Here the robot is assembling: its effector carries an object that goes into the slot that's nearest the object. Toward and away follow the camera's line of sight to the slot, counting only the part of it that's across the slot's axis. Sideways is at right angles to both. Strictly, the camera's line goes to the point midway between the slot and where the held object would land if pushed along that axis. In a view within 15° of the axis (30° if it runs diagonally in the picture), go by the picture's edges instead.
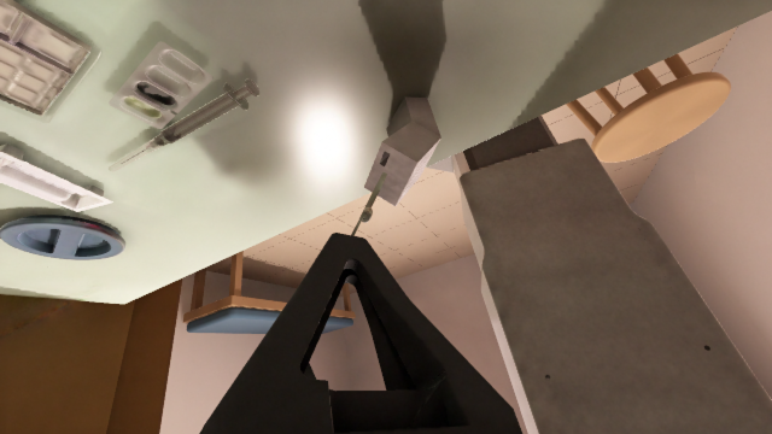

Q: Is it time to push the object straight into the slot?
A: No. Swing the object's back end 10° toward the top of the picture and 5° further from the camera, pivoting on its leading end. Shift the object 7.2 mm toward the top of the picture and 2.5 mm further from the camera. Then push it straight in.
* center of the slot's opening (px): [384, 159]
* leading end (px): [384, 175]
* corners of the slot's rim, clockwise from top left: [384, 150], [390, 154], [384, 166], [379, 163]
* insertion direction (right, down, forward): [0.40, -0.48, 0.78]
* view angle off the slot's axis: 31°
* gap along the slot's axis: 16.1 mm
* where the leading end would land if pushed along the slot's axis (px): [394, 165]
